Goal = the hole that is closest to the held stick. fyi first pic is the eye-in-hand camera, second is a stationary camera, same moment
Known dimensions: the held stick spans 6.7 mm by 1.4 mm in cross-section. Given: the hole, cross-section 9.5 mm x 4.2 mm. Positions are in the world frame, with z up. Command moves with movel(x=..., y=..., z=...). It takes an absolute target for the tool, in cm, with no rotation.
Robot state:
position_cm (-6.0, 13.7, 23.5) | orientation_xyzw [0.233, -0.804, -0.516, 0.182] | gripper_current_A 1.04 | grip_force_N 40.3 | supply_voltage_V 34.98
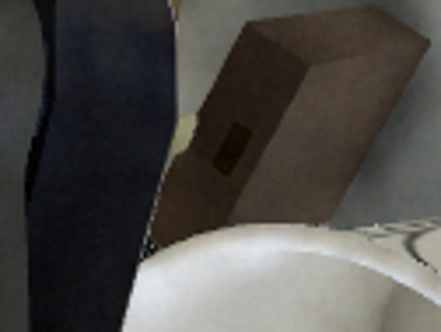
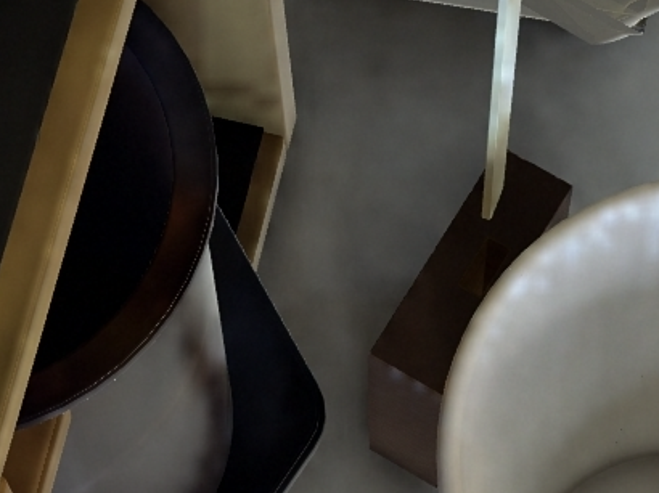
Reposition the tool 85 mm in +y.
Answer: movel(x=-6.0, y=22.2, z=23.5)
